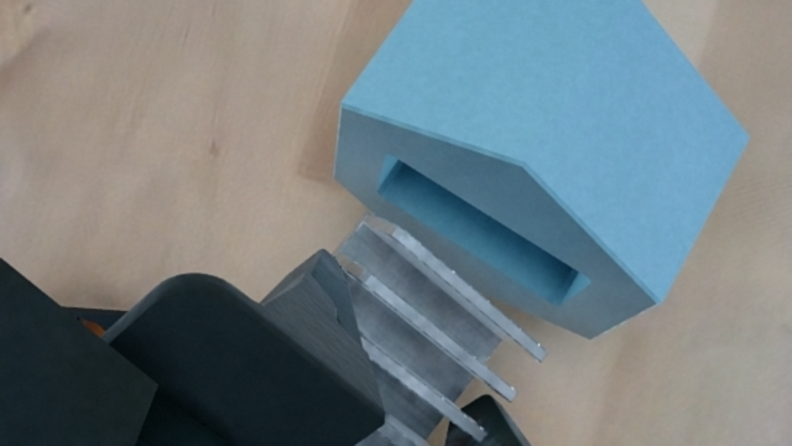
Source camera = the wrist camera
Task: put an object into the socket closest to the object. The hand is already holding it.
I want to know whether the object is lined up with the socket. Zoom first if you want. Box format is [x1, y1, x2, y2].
[270, 40, 650, 420]
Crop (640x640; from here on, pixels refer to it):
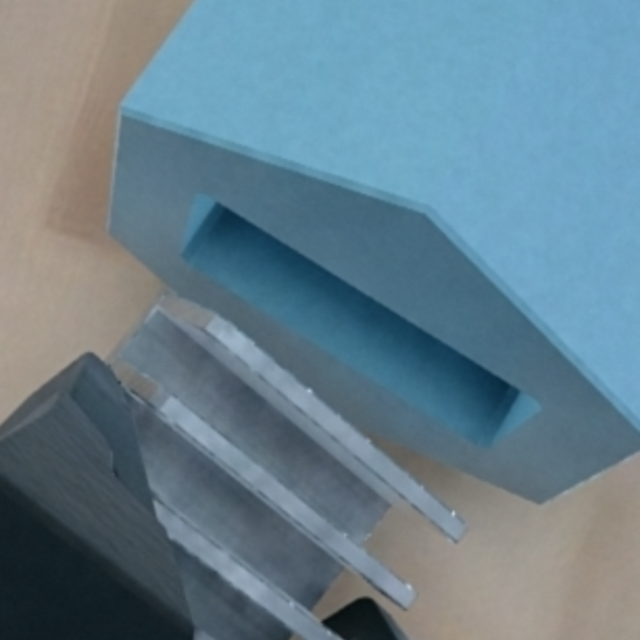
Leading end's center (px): [314, 406]
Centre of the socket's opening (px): [348, 327]
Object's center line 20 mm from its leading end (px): [211, 540]
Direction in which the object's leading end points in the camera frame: [0.62, -0.78, 0.10]
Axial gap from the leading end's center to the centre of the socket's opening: 0.0063 m
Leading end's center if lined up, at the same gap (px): [320, 372]
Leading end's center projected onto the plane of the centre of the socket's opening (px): [341, 363]
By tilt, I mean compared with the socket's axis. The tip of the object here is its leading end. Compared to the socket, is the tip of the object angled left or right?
Right.
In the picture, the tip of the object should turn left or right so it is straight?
left
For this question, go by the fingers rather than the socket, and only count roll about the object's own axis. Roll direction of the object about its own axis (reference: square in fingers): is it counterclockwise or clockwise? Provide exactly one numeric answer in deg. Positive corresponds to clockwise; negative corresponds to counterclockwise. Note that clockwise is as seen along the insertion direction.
0.7
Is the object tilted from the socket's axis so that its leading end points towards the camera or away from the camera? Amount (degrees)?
Towards, 11.3 deg
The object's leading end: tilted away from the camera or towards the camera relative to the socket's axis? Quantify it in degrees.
Towards, 11.3 deg
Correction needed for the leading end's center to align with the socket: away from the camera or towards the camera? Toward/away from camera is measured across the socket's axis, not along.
Towards
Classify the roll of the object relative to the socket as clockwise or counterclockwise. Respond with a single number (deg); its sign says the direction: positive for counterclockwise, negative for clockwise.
-26.4
